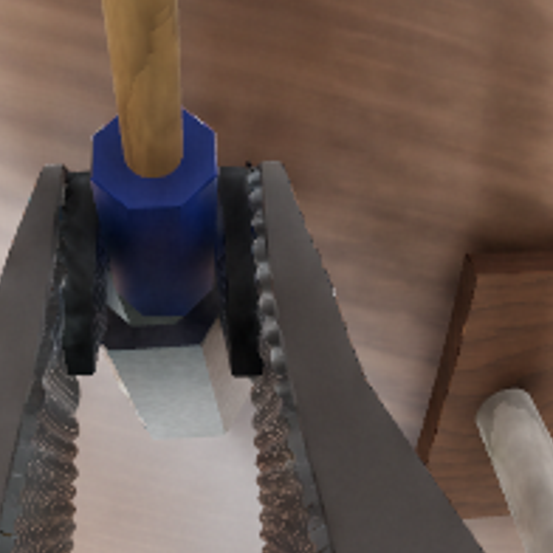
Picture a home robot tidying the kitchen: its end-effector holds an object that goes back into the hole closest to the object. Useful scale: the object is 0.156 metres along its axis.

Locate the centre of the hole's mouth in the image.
[154, 280]
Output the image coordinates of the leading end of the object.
[164, 273]
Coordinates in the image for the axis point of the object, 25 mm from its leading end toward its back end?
[157, 197]
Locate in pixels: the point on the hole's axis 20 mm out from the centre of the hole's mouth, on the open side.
[131, 209]
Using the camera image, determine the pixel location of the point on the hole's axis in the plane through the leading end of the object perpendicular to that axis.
[152, 273]
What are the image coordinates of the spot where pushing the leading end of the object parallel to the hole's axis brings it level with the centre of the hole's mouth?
[166, 281]
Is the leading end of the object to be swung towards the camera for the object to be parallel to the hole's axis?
yes
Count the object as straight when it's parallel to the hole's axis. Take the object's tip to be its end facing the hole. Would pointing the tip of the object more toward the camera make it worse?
No
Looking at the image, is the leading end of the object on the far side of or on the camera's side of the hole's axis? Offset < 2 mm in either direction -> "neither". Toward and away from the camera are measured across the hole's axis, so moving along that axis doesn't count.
neither
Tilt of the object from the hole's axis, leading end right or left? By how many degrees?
left, 5°
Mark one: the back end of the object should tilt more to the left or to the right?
left
